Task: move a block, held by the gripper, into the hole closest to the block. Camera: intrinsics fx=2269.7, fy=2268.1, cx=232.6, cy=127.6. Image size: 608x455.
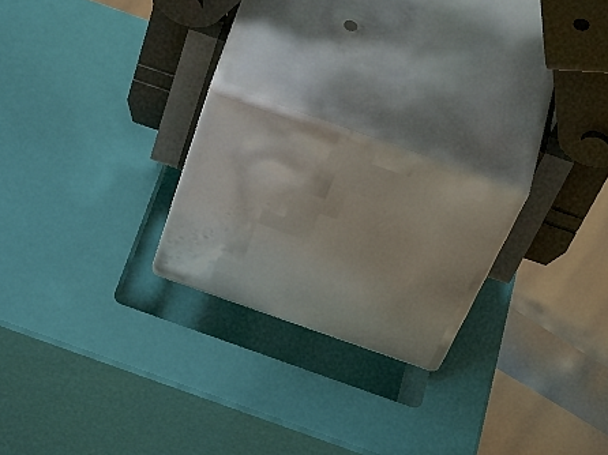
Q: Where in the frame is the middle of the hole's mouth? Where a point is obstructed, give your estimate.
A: (302, 236)

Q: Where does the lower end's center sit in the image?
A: (326, 214)

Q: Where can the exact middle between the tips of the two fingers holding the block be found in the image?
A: (343, 174)

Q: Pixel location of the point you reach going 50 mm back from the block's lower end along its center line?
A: (399, 37)

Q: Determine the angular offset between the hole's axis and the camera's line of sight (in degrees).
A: 40.5°

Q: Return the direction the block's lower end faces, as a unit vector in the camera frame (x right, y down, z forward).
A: [-0.21, 0.62, 0.75]

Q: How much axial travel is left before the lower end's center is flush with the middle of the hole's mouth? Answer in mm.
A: 3.2 mm

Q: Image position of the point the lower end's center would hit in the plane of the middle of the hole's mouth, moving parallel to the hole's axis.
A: (322, 224)

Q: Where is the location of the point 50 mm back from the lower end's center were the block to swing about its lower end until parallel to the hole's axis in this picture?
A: (403, 34)

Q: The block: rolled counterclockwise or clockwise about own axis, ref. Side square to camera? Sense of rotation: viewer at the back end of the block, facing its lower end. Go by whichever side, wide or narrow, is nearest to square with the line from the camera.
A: counterclockwise

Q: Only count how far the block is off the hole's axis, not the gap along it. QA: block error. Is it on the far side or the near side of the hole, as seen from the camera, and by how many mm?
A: Far side, 4.5 mm

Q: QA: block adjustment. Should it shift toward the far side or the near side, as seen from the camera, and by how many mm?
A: Near side, 4.5 mm

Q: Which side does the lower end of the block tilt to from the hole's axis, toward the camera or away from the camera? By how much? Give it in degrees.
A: away, 1.3°

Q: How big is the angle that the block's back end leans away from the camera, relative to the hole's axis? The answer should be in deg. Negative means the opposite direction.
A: -1.3

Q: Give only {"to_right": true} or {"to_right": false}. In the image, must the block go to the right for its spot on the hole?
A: {"to_right": false}

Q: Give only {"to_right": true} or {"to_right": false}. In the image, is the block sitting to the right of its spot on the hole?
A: {"to_right": true}

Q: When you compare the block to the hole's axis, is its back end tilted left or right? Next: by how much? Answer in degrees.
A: left, 0.4°

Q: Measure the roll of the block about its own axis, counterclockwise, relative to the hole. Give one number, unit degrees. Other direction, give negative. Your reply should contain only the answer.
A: -0.1
